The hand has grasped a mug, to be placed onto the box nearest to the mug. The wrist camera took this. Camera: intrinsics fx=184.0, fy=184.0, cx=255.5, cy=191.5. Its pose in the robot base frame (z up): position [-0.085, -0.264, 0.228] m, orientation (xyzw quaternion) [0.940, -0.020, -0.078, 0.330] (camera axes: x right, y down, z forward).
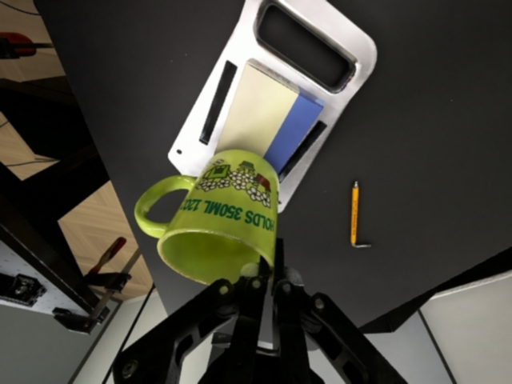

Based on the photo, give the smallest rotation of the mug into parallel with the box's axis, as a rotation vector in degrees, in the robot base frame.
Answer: [-3, 0, 0]
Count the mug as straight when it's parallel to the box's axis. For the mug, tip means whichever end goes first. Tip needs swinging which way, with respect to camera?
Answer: Away from the camera.
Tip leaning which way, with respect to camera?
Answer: Toward the camera.
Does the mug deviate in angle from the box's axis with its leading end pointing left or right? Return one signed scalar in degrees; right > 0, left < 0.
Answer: -1
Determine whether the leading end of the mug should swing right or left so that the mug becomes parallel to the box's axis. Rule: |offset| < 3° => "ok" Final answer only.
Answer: ok
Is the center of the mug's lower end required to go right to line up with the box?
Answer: No
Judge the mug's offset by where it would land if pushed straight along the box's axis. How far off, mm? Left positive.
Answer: -3.2 mm
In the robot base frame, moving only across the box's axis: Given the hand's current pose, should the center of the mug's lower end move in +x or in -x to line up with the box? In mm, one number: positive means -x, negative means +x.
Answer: +2.5
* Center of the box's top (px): [240, 176]
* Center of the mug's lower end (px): [241, 182]
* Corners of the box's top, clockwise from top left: [246, 58], [326, 105], [236, 235], [190, 217]
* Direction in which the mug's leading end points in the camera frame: [0.14, -0.67, 0.73]
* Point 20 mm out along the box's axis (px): [236, 187]
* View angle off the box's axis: 36°
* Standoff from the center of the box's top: 8.3 mm
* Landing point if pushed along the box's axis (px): [242, 178]
